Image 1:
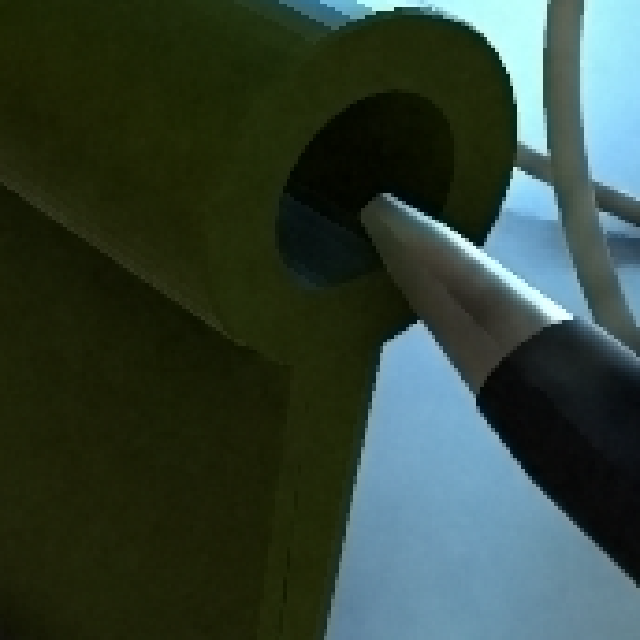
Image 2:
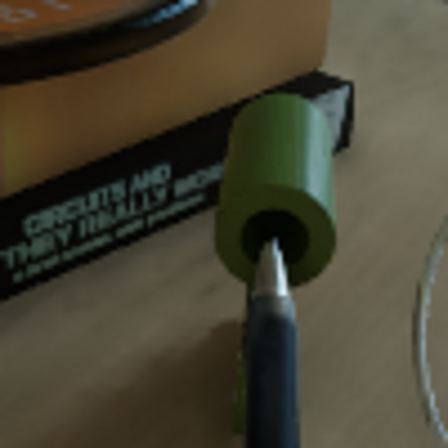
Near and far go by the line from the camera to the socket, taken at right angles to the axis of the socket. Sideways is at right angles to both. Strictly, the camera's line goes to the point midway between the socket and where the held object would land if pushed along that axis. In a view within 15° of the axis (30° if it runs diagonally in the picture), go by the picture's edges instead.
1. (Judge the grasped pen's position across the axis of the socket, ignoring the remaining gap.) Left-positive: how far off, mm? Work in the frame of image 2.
0.7 mm

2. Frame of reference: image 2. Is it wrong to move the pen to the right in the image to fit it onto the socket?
No

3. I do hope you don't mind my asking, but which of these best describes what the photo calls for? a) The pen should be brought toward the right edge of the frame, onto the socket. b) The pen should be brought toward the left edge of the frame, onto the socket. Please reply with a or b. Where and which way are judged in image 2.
a

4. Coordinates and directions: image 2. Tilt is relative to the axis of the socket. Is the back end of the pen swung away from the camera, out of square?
Yes

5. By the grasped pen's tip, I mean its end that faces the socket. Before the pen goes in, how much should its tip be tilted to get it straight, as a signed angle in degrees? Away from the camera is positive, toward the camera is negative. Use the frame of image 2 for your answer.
+20°

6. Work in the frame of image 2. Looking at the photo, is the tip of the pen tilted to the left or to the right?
To the left.

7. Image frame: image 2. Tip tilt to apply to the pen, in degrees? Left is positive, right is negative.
-2°
